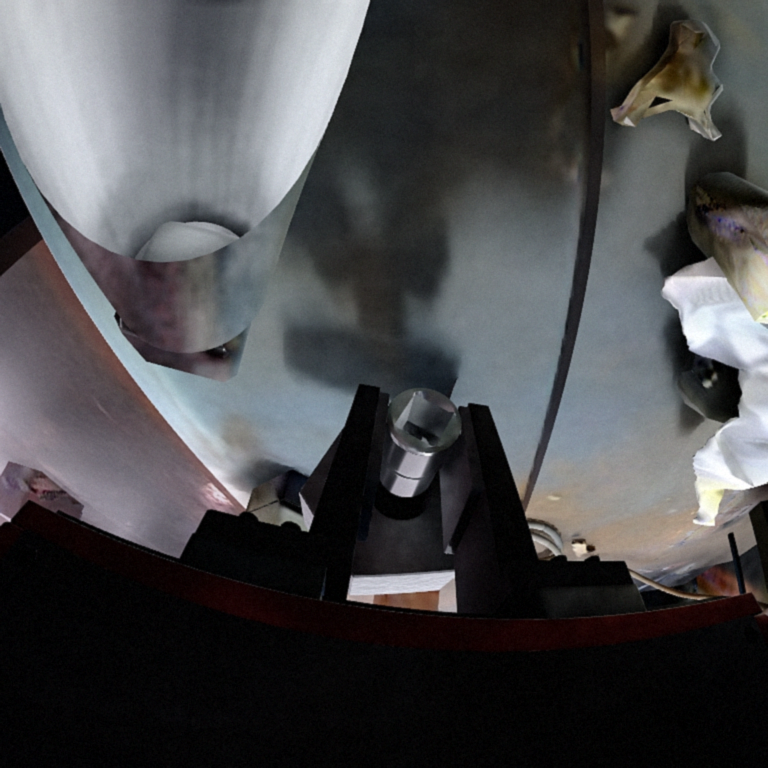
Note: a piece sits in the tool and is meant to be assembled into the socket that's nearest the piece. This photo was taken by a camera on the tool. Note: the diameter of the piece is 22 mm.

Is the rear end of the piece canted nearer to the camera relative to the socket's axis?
yes
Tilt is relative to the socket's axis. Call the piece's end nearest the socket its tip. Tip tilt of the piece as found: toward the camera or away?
As found, the tip is tilted 5° away from the camera.
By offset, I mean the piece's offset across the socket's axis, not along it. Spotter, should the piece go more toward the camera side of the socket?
Yes
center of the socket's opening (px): [400, 490]
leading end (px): [405, 472]
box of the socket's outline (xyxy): [368, 463, 431, 520]
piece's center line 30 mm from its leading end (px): [420, 432]
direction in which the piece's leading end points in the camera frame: [-0.10, 0.59, 0.80]
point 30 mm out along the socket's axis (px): [414, 449]
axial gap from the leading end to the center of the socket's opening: 8 mm
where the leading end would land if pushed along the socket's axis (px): [401, 482]
